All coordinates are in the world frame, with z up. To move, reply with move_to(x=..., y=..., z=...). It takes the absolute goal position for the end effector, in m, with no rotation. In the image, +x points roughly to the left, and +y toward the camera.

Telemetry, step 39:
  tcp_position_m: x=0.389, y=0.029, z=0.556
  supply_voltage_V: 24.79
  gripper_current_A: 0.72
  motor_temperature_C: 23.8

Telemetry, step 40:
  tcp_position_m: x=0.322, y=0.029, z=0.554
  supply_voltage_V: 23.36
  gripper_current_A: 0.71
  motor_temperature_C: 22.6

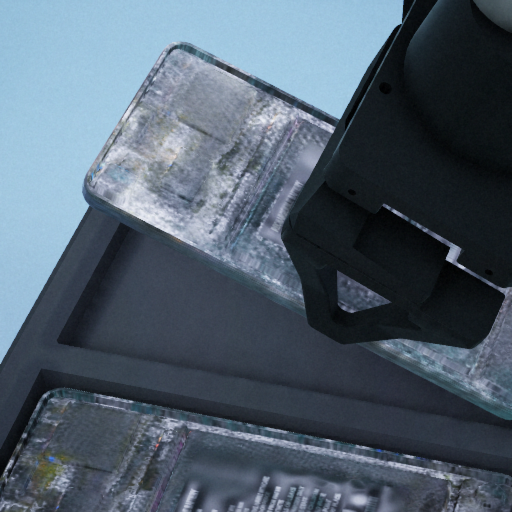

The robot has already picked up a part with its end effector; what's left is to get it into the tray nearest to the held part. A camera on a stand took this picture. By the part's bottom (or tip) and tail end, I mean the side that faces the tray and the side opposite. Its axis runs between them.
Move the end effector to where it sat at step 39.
move_to(x=0.389, y=0.029, z=0.556)

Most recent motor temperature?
22.6 C

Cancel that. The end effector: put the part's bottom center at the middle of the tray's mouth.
move_to(x=0.322, y=0.029, z=0.518)

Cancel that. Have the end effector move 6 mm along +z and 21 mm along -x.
move_to(x=0.301, y=0.029, z=0.560)
